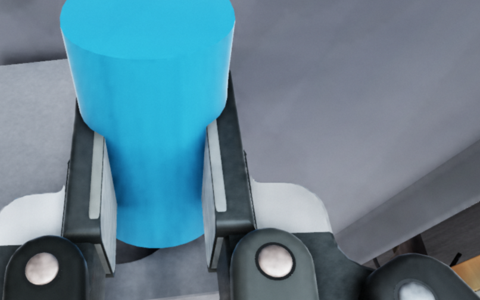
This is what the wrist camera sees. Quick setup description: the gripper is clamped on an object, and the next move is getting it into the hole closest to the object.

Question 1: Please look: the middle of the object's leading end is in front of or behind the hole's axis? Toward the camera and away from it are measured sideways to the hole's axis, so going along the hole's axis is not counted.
In front

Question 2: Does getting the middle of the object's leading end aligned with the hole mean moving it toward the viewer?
No

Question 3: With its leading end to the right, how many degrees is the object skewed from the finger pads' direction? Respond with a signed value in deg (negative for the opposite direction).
-1

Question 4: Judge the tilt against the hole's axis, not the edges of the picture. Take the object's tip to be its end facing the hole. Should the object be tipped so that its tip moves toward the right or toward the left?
Its tip should move toward the right.

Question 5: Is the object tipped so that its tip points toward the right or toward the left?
Its tip points toward the left.

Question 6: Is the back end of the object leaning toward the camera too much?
No

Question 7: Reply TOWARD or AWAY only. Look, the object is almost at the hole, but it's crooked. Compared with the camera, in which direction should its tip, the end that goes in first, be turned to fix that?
AWAY

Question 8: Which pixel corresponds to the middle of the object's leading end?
(158, 207)

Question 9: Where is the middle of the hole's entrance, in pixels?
(118, 223)

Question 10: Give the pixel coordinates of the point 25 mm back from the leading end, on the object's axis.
(158, 144)

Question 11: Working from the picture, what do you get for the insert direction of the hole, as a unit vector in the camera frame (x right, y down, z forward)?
[0.03, 0.55, 0.84]

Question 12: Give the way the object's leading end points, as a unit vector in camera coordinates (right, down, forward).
[0.01, 0.61, 0.79]

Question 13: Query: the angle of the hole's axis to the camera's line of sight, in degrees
27

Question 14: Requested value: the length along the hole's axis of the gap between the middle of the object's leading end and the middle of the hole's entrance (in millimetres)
12

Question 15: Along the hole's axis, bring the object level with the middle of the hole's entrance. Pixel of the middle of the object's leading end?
(159, 227)
